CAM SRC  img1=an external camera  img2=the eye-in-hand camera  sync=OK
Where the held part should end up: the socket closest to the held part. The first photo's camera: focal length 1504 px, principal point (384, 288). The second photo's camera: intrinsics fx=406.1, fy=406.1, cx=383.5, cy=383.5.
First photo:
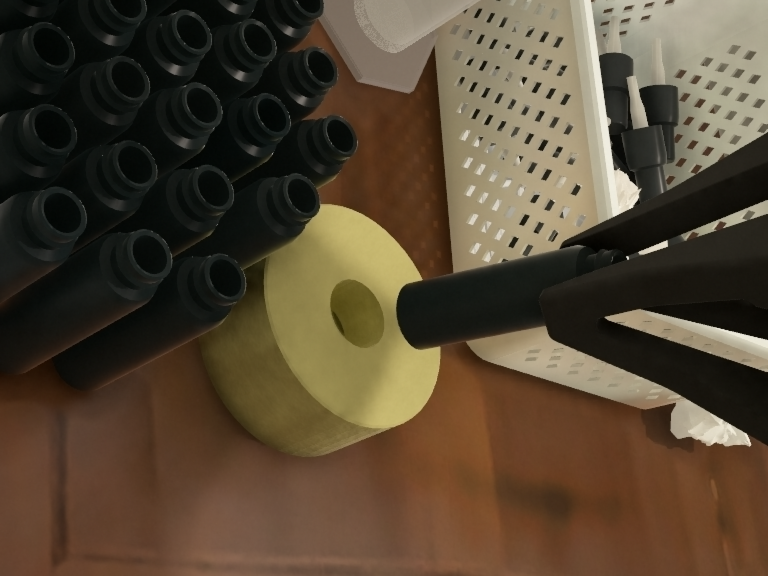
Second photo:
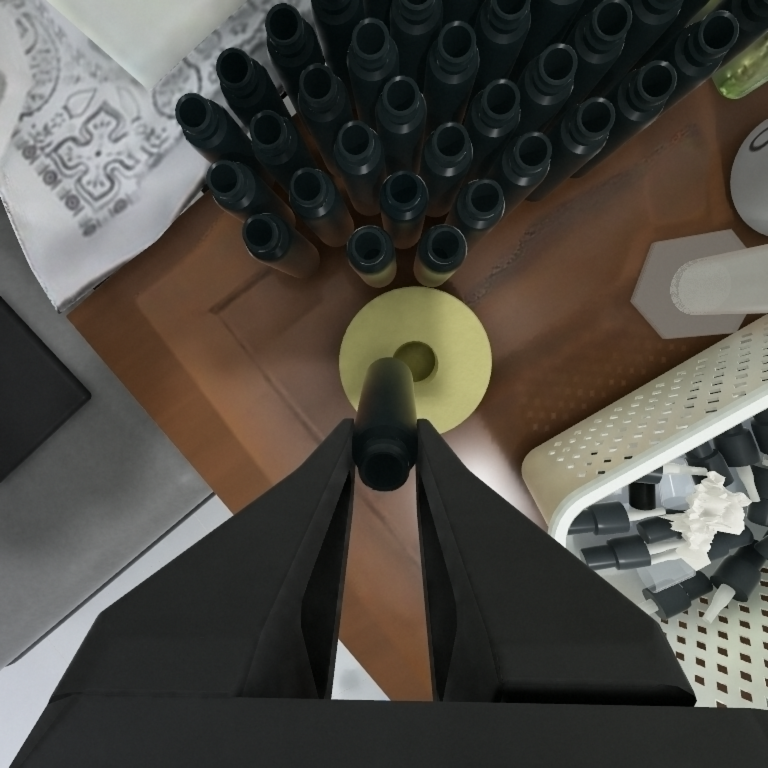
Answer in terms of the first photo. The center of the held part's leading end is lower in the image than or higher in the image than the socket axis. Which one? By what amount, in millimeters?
7.7 mm lower

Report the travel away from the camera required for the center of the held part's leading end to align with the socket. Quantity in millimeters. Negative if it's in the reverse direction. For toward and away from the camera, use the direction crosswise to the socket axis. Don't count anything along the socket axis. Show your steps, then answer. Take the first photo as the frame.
Leading end at (413, 316), socket at (357, 313)
Gap along the axis ≈ 25.9 mm
Pushed straight in, it lands at (351, 346)
Its miss has a component of 19.9 px toward the camera
Scale that way ≈ 2.34 px/mm
Offset = 19.9 / 2.34 = 8.5 mm
Final answer: 8.5

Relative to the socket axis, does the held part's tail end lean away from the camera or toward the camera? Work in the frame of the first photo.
Away

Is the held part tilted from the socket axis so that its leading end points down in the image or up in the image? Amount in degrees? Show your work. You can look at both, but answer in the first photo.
Leading end at (413, 316)
30 mm back along its center line: (507, 297)
If it were straight, that would be at (493, 279)
The difference has a component of 21.9 px down in the image
At about 3.81 px/mm, that's 21.9 / 3.81 = 5.7 mm
Its tail end leans asin(5.7 / 30) = 11° that way, so its leading end points up in the image
Final answer: 11° up

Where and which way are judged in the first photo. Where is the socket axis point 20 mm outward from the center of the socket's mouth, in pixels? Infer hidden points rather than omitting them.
(405, 290)

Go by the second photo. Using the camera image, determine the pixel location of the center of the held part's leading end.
(388, 379)

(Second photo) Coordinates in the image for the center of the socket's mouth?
(414, 364)

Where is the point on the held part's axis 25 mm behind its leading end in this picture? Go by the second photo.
(387, 406)

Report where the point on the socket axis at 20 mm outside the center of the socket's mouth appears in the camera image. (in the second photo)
(416, 369)

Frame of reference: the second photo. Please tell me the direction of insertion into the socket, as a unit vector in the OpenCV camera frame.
[0.04, -0.15, 0.99]

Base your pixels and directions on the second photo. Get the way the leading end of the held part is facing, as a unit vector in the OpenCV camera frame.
[0.03, -0.36, 0.93]

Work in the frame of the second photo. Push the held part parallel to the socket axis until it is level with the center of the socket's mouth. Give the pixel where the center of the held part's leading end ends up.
(390, 371)

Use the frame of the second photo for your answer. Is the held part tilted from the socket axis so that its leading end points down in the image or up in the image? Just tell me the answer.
Up

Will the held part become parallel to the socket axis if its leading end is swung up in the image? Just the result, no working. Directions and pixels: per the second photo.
No

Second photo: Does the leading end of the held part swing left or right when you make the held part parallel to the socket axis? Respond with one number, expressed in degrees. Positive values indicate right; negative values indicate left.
1
